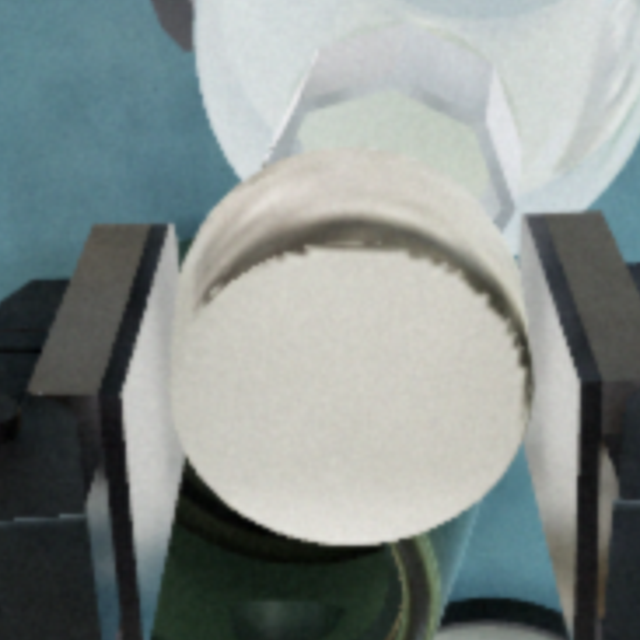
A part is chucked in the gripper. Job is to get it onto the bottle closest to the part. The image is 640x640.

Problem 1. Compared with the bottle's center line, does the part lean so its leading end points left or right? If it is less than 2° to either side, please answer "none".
Left

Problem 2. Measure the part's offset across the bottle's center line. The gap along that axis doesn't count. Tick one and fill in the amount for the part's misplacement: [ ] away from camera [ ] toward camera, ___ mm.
Away from camera, 3.1 mm

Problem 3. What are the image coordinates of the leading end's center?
(348, 296)

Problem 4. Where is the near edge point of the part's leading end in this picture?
(388, 148)

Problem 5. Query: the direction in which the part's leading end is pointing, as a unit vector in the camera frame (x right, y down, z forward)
[-0.02, -0.27, 0.96]

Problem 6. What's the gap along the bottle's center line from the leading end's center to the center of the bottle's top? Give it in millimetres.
15.8 mm

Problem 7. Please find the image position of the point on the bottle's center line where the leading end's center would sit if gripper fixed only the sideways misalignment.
(364, 270)

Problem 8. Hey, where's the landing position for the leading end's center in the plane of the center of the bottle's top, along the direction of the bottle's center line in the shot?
(370, 221)

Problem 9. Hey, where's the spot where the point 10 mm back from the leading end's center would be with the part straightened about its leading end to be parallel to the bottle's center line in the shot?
(333, 350)

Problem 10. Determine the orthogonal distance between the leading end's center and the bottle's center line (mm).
3.2 mm
